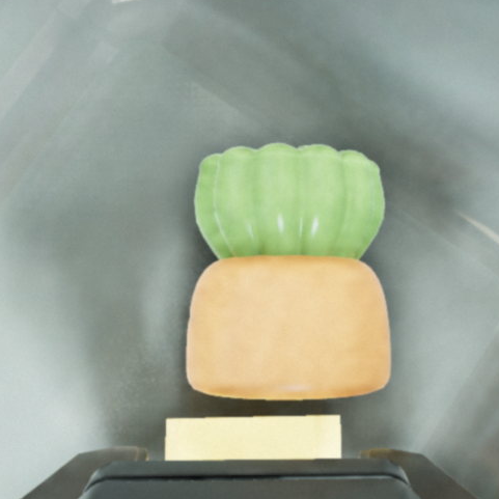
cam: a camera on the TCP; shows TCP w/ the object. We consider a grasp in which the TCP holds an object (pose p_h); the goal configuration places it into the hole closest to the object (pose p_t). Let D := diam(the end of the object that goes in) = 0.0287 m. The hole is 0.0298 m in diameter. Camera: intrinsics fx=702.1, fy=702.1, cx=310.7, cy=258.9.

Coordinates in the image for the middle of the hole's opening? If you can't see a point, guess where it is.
(288, 388)
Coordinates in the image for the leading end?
(253, 416)
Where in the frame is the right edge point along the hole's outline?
(373, 387)
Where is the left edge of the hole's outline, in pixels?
(203, 389)
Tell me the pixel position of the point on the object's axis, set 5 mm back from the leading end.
(253, 445)
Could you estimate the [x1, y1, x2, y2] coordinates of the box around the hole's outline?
[205, 380, 373, 398]
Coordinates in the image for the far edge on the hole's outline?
(286, 380)
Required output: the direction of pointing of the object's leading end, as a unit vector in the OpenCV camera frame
[-0.03, -0.98, 0.22]
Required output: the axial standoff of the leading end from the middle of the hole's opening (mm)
4.8 mm
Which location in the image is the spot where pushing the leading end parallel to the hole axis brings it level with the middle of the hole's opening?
(253, 389)
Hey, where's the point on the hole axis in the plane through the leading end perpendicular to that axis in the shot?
(288, 415)
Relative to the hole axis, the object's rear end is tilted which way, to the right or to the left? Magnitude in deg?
right, 0.7°
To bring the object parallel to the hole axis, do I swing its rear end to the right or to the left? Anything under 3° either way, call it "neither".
neither
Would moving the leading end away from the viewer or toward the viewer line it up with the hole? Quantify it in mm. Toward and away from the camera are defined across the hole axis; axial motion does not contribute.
away, 0.3 mm
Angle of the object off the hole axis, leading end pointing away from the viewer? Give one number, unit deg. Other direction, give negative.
+8.4
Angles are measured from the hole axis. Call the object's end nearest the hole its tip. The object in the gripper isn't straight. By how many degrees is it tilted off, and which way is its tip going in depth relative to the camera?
8.4°, tip away from the camera
